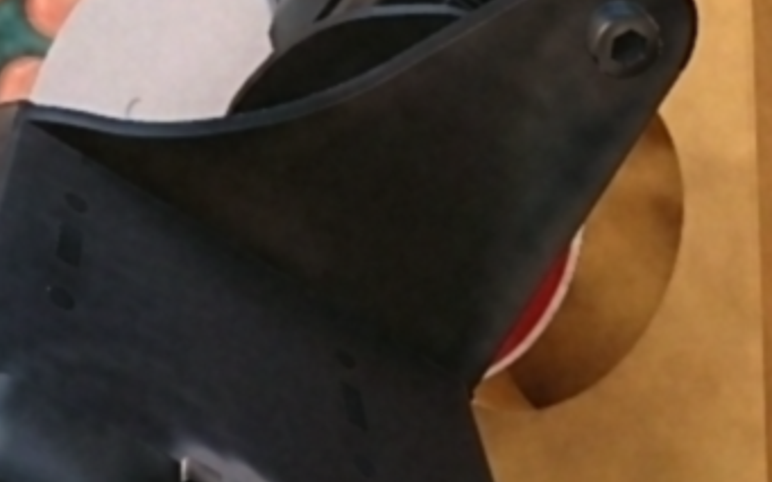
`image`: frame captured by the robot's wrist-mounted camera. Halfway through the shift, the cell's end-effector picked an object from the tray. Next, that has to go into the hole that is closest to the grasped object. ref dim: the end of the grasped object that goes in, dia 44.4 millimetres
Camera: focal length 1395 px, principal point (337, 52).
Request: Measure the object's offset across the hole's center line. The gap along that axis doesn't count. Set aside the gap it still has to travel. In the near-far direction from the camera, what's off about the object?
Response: It's too far from the camera.
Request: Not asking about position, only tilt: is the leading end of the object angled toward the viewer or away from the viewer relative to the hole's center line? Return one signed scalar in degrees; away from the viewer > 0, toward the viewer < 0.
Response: 5
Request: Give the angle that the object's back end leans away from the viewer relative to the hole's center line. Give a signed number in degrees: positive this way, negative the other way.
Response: -5
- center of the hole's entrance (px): (530, 230)
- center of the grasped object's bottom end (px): (456, 232)
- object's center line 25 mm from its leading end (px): (339, 188)
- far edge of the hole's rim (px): (417, 186)
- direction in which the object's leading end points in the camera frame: [0.67, 0.32, 0.67]
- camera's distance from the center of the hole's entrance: 19.8 cm
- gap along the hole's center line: 4.4 mm
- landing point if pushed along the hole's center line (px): (477, 240)
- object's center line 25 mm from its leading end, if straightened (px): (329, 183)
